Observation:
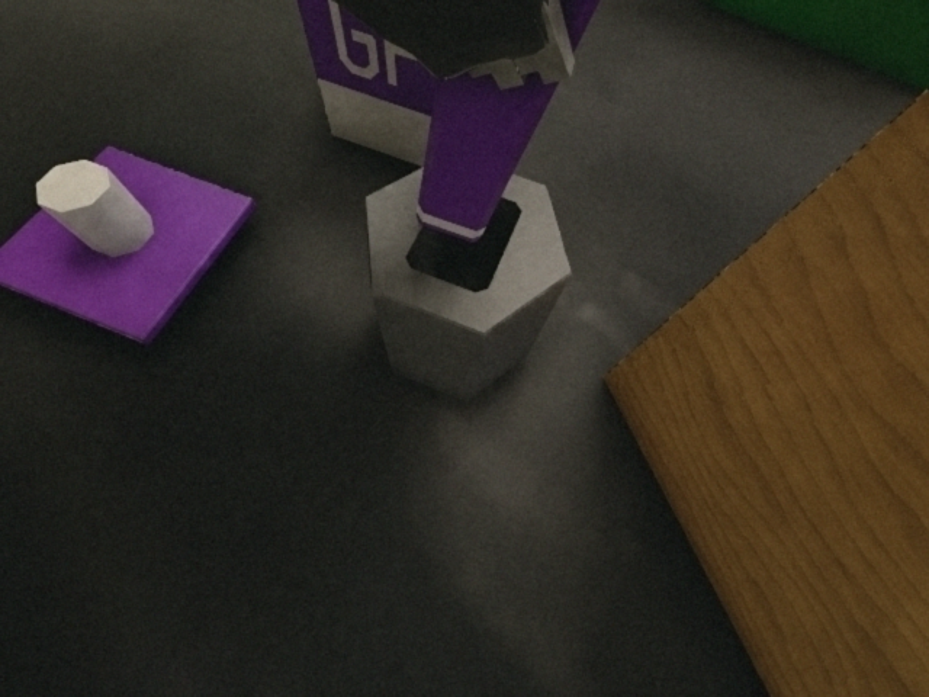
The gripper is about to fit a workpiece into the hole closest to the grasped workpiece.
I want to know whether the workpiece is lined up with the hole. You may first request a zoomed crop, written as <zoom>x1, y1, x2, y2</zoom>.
<zoom>250, 0, 680, 430</zoom>
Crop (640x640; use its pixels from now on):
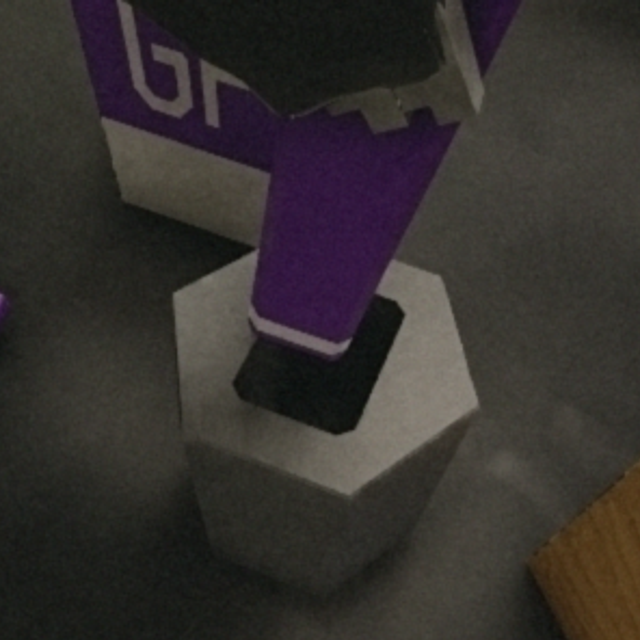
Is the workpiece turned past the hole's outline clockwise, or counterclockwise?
counterclockwise
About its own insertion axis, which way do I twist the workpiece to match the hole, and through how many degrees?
Clockwise, through 8 degrees.
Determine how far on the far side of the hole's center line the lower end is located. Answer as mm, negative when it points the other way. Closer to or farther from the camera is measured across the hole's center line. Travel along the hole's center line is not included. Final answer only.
5.9
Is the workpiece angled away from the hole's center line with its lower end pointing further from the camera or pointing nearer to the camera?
further
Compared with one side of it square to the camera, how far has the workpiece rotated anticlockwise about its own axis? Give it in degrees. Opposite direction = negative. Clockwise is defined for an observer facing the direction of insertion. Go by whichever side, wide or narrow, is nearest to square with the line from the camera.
1
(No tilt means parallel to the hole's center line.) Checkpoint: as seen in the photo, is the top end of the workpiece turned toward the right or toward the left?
right
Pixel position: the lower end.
(311, 288)
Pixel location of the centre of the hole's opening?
(322, 347)
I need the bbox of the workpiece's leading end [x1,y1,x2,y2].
[243, 210, 373, 369]
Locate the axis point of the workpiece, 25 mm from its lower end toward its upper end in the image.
(356, 145)
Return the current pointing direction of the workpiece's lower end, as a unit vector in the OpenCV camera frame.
[-0.19, 0.19, 0.96]
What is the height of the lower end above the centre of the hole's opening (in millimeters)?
4.6 mm
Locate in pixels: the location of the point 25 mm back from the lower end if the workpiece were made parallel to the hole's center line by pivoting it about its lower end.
(325, 101)
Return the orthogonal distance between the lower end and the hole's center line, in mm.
6.3 mm
